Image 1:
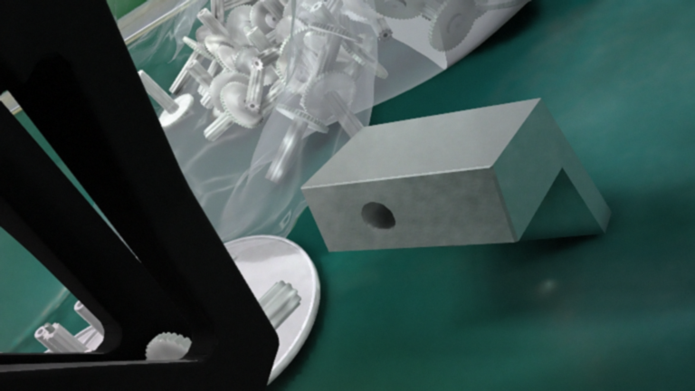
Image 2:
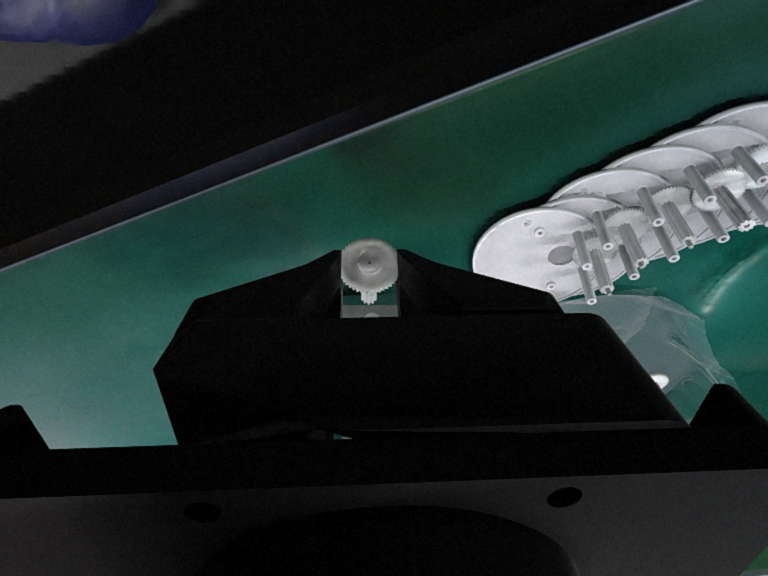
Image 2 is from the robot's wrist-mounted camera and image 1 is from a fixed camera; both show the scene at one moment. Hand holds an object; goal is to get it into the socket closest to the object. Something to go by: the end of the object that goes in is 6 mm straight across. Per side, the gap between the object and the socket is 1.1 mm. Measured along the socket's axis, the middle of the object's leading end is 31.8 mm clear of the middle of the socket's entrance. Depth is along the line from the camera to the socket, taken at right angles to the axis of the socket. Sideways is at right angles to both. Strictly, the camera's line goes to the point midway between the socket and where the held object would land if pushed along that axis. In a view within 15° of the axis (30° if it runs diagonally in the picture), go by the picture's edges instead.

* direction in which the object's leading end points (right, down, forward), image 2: [-0.04, 0.46, 0.89]
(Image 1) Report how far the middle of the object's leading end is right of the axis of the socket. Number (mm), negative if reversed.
-3.7
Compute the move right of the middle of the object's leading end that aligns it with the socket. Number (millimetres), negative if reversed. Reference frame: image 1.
+3.7
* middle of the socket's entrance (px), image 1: [378, 218]
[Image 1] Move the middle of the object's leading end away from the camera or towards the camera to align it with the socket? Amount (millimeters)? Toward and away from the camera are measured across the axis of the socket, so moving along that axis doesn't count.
away, 1.0 mm
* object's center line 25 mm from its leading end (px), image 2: [369, 265]
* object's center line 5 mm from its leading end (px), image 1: [271, 310]
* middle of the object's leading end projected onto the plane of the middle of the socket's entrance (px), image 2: [374, 328]
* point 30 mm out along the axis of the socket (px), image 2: [366, 291]
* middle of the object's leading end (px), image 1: [288, 293]
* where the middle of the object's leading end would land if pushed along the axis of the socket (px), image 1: [367, 204]
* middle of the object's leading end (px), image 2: [368, 297]
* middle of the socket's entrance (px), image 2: [371, 320]
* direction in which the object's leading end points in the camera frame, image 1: [0.54, -0.52, 0.66]
